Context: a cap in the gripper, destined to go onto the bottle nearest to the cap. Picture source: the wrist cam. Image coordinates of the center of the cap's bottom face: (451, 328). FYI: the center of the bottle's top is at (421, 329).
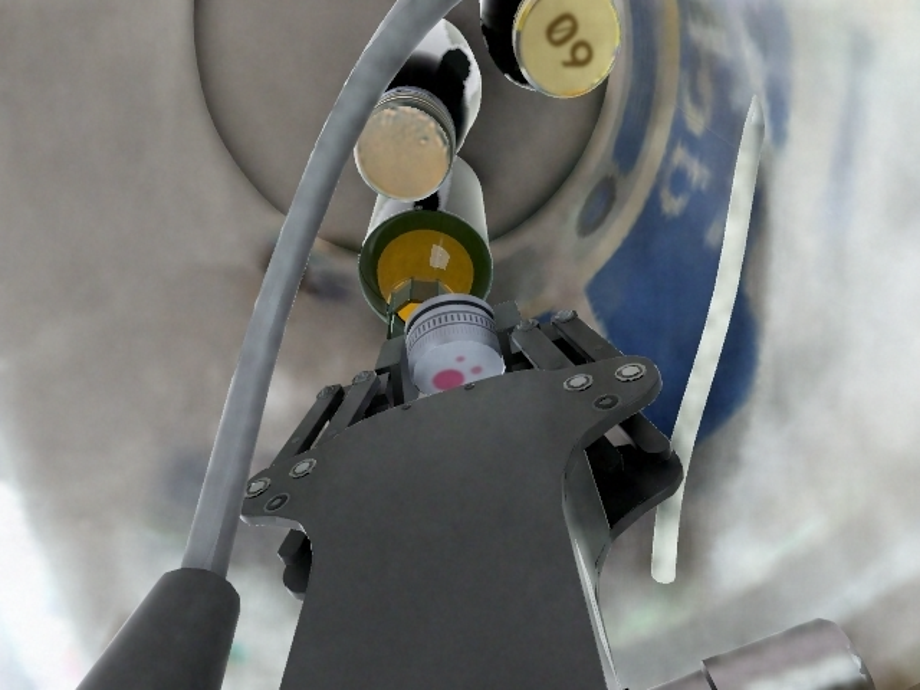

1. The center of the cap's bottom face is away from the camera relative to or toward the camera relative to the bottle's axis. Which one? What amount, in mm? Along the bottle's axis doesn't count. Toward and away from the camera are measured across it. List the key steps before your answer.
Leading end at (451, 328), bottle at (421, 329)
Gap along the axis ≈ 4.0 mm
Pushed straight on, it lands at (451, 321)
Its miss has a component of 10.2 px toward the camera
Scale that way ≈ 2.62 px/mm
Offset = 10.2 / 2.62 = 3.9 mm
Final answer: 3.9 mm toward
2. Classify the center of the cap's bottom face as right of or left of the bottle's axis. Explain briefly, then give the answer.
Leading end at (451, 328), bottle at (421, 329)
Gap along the axis ≈ 4.0 mm
Pushed straight on, it lands at (451, 321)
Its miss has a component of 29.1 px right
Scale that way ≈ 3.12 px/mm
Offset = 29.1 / 3.12 = 9.3 mm
Final answer: right
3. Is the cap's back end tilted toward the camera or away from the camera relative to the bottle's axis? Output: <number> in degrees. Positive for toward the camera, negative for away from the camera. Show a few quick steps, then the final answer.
Leading end at (451, 328)
10 mm back along its center line: (454, 351)
If it were straight, that would be at (450, 346)
The difference has a component of 5.3 px away from the camera
At about 2.71 px/mm, that's 5.3 / 2.71 = 2.0 mm
Its back end leans asin(2.0 / 10) = 12° that way, so its leading end points toward the camera
Final answer: -12
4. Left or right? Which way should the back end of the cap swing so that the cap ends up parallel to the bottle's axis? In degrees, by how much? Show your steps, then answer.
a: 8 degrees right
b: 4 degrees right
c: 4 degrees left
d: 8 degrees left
Leading end at (451, 328)
10 mm back along its center line: (454, 351)
If it were straight, that would be at (450, 346)
The difference has a component of 4.6 px right
At about 3.32 px/mm, that's 4.6 / 3.32 = 1.4 mm
Its back end leans asin(1.4 / 10) = 8° that way, so its leading end points left
Final answer: d
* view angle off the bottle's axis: 34 degrees
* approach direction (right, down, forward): [0.00, -0.57, 0.82]
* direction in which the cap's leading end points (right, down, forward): [-0.13, -0.72, 0.68]
